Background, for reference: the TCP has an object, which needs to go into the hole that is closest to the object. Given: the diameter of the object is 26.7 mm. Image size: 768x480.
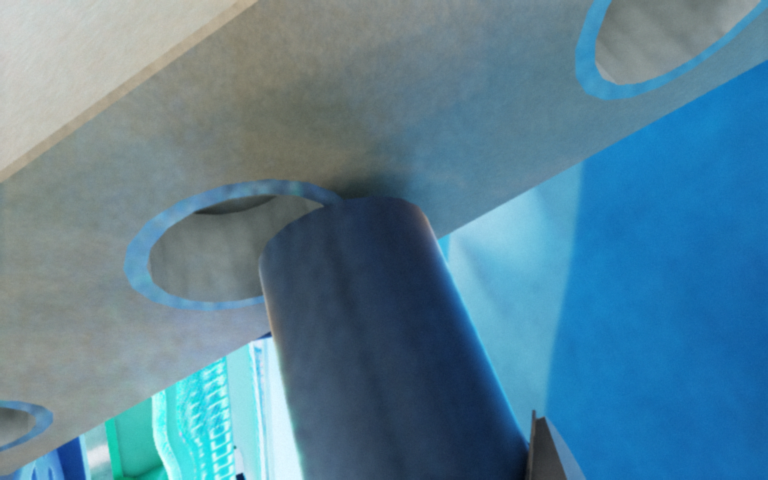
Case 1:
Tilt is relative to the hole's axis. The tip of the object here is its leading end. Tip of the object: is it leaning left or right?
Right.
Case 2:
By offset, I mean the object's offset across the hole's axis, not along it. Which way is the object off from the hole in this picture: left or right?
right
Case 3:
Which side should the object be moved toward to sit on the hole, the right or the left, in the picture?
left
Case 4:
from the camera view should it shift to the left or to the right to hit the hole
to the left
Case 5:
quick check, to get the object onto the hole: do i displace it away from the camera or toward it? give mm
away from the camera, 1.6 mm
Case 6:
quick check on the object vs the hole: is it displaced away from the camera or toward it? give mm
toward the camera, 1.6 mm
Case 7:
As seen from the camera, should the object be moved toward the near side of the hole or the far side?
far
